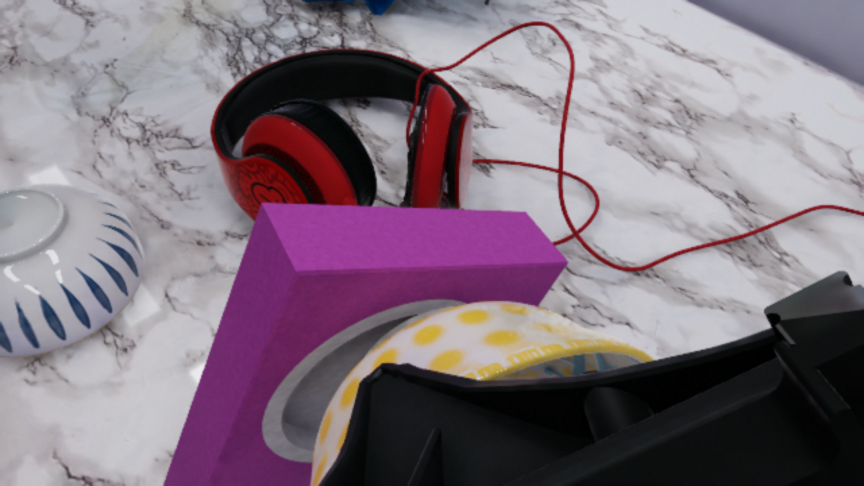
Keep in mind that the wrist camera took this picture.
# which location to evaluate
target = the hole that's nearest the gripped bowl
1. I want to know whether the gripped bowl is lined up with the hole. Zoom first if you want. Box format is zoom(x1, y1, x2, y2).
zoom(210, 0, 690, 480)
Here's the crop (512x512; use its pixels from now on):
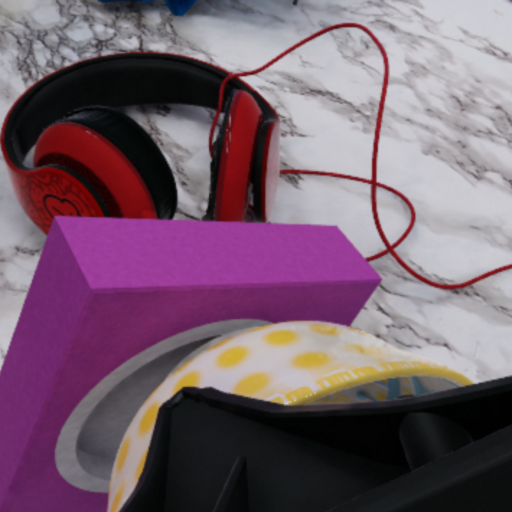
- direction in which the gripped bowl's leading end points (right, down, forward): [-0.41, -0.62, 0.67]
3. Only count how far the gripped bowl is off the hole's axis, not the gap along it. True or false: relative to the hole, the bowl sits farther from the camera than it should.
False
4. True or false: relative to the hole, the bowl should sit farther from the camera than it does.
True
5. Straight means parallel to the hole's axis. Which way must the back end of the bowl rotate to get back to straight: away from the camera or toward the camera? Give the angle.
Away from the camera, 6°
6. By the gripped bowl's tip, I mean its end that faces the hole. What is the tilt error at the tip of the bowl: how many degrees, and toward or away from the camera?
6° away from the camera
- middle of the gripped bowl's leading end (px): (229, 384)
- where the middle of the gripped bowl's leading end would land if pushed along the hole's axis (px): (222, 372)
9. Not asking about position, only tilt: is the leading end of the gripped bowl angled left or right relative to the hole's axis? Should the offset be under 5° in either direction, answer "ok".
ok
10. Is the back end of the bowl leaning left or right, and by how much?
Left, 2°
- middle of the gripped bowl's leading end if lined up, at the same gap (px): (190, 424)
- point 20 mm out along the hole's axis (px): (209, 459)
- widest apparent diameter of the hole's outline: 228 px
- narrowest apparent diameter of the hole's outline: 108 px
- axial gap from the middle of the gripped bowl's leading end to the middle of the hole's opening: 5.3 mm
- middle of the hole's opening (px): (183, 411)
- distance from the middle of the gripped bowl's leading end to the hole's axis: 20.7 mm
